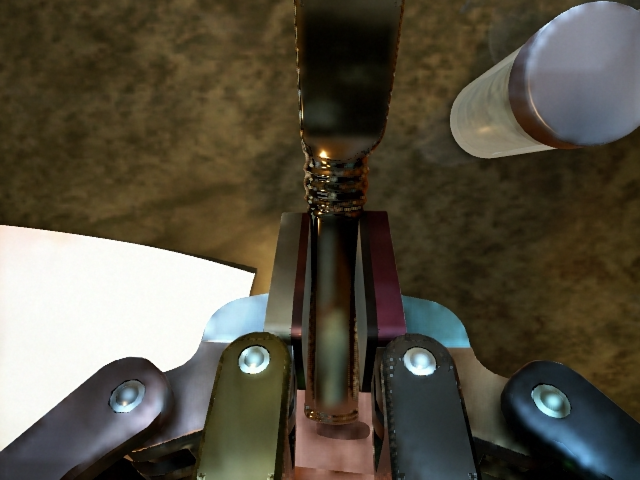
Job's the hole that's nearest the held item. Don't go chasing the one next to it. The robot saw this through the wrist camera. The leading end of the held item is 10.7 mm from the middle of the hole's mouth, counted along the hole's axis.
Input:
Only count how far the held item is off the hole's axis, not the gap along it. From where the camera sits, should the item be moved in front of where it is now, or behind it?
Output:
behind
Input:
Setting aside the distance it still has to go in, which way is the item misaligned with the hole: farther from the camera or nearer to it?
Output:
Nearer
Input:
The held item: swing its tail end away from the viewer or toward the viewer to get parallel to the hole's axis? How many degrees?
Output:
away, 11°
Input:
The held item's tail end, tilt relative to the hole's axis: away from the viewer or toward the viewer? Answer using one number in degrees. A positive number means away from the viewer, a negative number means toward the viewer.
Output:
-11
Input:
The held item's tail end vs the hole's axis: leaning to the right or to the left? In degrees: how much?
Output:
right, 1°
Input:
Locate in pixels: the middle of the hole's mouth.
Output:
(342, 428)
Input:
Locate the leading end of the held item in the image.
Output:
(331, 415)
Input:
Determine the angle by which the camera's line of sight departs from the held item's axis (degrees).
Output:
28°
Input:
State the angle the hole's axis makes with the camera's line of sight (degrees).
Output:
38°
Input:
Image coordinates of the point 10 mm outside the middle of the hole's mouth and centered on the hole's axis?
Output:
(342, 412)
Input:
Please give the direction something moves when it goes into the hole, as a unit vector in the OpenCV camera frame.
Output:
[0.02, 0.89, 0.45]
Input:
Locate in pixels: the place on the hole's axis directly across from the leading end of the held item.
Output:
(342, 410)
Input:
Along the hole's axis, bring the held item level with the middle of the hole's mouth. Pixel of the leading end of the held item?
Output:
(331, 433)
